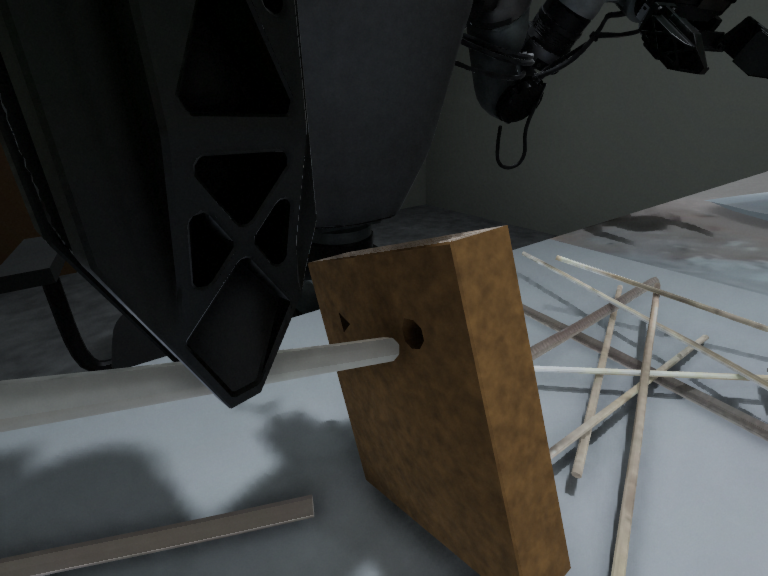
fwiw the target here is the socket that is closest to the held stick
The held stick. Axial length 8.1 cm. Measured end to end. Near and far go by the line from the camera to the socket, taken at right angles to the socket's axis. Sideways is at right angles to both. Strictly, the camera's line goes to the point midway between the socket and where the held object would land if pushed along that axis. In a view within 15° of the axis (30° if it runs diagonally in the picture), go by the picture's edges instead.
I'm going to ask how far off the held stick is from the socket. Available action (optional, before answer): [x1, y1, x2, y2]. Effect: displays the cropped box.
[290, 280, 460, 450]
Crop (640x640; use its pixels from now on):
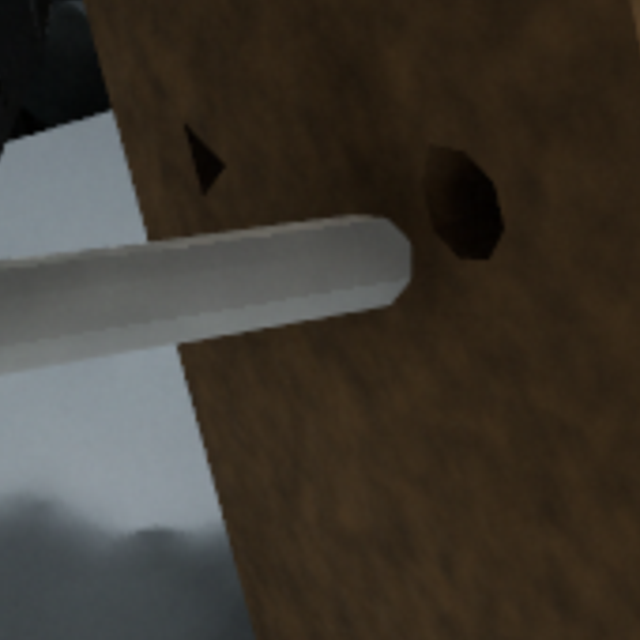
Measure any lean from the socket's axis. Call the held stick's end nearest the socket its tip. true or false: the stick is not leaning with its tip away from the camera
false
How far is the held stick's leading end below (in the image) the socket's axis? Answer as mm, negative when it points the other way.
1
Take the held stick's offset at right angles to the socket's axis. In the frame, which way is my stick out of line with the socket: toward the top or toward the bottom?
bottom
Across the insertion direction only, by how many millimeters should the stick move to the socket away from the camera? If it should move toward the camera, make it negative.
-10 mm
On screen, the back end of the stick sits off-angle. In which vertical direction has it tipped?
Up
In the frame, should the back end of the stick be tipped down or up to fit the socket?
down
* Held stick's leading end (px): (373,261)
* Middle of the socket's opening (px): (461,204)
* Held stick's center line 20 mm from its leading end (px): (162,291)
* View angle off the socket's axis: 57°
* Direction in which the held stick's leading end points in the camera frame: [0.63, 0.04, 0.77]
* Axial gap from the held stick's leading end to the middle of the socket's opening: 2 mm
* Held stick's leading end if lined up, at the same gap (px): (437,215)
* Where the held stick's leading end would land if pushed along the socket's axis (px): (395,251)
